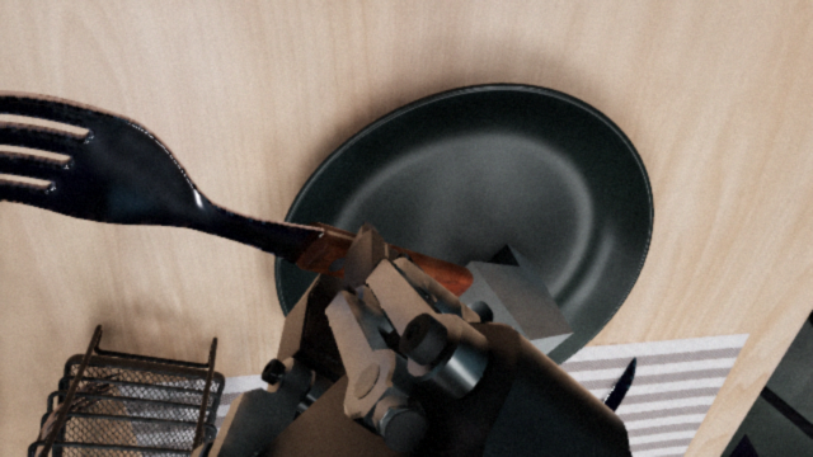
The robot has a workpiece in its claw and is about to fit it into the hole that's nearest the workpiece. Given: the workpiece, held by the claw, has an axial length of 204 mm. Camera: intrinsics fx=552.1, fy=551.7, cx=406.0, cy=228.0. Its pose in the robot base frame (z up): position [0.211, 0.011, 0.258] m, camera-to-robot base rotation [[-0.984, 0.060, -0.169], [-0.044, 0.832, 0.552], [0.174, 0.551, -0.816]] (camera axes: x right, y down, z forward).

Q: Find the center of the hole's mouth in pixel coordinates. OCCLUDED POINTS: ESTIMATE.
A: (473, 320)
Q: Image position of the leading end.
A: (457, 284)
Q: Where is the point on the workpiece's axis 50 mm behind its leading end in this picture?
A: (396, 268)
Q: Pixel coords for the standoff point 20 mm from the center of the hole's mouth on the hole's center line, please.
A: (452, 321)
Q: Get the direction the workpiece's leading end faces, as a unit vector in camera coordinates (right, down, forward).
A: [0.52, 0.20, 0.83]
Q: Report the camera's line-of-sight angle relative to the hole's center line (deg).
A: 27°
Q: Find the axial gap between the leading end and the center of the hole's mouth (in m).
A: 0.013 m
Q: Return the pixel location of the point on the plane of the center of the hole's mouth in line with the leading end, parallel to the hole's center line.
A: (470, 284)
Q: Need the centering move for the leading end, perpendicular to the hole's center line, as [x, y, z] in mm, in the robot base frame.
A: [0.5, 11.7, 10.9]
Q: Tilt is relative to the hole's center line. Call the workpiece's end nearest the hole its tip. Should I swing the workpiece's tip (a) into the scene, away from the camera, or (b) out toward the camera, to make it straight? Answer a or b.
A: b
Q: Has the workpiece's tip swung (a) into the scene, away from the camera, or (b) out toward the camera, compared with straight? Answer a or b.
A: a
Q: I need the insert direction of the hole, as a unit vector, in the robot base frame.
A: [-0.68, 0.52, -0.52]
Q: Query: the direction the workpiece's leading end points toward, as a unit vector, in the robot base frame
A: [-0.64, 0.60, -0.47]
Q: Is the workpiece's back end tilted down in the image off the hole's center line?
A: no
